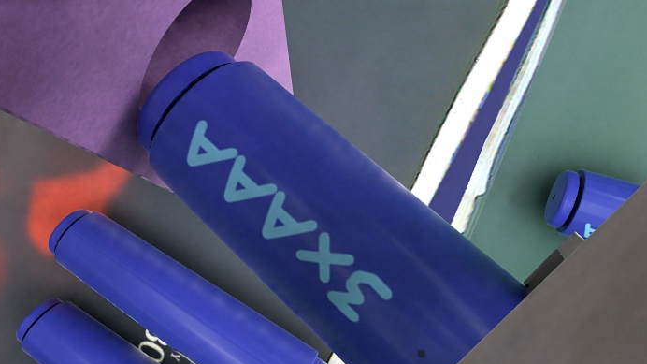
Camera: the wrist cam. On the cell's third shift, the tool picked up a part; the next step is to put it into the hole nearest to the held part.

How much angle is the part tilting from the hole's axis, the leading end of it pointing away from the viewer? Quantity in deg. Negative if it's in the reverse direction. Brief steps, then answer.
If it were straight, the part would be seen about 68° from end-on
It's seen about 64° from end-on
Its back end leans 68 - 64 = 4° toward the viewer, so its leading end points away from the viewer
So: 4
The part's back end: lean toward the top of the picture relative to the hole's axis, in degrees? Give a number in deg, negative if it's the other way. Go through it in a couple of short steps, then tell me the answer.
Leading end at (181, 96)
50 mm back along its center line: (349, 248)
If it were straight, that would be at (367, 226)
The difference has a component of 27.2 px toward the bottom of the picture
At about 4.62 px/mm, that's 27.2 / 4.62 = 5.9 mm
Its back end leans asin(5.9 / 50) = 7° that way, so its leading end points toward the top of the picture
So: -7
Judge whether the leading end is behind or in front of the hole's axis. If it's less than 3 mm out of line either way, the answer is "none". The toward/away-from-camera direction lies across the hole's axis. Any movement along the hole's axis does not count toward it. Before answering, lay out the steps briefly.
Leading end at (181, 96), hole at (199, 56)
Gap along the axis ≈ 2.1 mm
Pushed straight in, it lands at (173, 90)
Its miss has a component of 2.0 px toward the viewer
Scale that way ≈ 1.86 px/mm
Offset = 2.0 / 1.86 = 1.1 mm
So: none
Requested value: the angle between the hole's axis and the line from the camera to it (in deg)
68°
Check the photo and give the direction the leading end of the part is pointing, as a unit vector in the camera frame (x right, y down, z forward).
[-0.74, -0.66, 0.08]
